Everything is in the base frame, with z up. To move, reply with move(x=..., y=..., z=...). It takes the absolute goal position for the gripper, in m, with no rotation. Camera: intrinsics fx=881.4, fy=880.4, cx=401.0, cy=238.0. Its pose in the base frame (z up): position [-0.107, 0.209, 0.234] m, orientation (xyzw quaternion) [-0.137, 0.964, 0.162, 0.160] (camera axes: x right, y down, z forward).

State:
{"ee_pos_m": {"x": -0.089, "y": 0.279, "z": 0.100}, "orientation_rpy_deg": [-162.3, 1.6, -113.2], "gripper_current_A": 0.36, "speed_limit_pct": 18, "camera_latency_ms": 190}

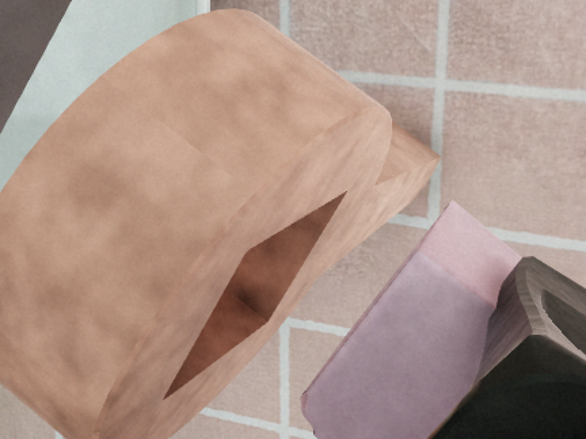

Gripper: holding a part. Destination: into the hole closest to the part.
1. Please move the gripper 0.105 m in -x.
move(x=-0.194, y=0.279, z=0.100)
